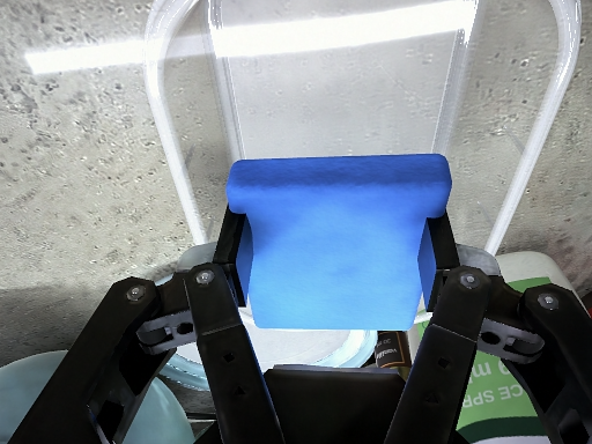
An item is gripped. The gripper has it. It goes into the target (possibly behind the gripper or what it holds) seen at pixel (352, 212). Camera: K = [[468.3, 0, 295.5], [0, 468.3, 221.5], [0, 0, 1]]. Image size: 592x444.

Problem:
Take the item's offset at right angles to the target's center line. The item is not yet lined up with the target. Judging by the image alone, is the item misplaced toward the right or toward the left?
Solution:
Toward the left
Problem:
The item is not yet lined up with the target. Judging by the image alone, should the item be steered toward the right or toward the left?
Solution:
Toward the right
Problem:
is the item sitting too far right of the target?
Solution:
no
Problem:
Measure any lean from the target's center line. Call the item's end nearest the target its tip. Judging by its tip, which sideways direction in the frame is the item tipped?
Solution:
Right
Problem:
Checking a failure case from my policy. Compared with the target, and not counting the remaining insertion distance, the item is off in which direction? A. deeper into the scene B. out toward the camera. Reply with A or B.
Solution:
A
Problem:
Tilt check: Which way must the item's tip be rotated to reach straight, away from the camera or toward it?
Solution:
The tip must be rotated 2° toward the camera.
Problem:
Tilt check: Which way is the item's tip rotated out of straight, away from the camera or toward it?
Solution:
The tip is rotated 2° away from the camera.
